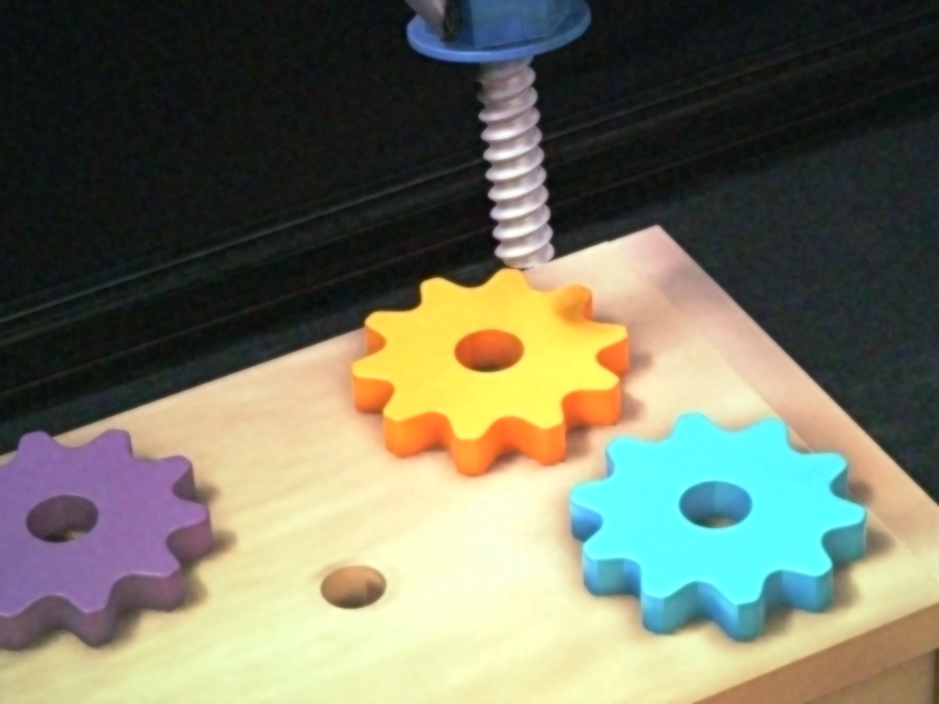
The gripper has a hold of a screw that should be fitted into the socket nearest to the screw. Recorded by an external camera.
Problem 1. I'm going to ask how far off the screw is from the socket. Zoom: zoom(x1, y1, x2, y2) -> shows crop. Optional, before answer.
zoom(410, 40, 910, 540)
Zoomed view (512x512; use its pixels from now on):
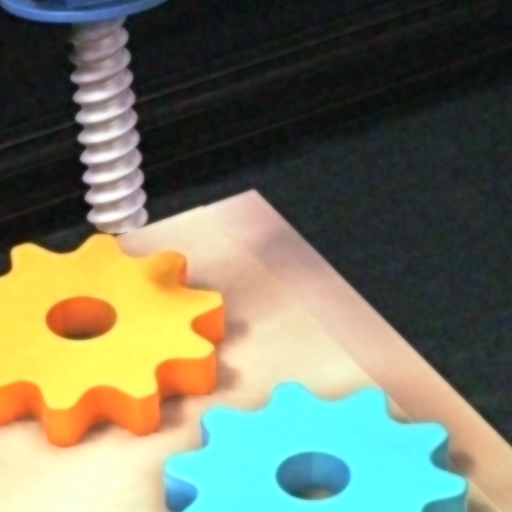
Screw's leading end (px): [120, 221]
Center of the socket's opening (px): [81, 317]
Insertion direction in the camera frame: [0.05, 0.79, 0.62]
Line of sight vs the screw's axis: 65.9°
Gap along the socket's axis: 17.4 mm
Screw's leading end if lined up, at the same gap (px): [76, 243]
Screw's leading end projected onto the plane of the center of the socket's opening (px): [124, 295]
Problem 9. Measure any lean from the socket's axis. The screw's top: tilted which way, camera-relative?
Away from the camera.
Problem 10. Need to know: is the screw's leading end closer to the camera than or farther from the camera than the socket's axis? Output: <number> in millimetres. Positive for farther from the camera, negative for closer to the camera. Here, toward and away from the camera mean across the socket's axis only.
+5.9
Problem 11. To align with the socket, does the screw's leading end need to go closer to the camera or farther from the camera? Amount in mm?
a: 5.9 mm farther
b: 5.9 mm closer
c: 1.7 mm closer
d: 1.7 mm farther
b
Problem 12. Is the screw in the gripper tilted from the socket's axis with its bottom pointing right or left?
Right
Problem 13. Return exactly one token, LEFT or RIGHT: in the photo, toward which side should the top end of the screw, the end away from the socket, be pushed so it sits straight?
RIGHT
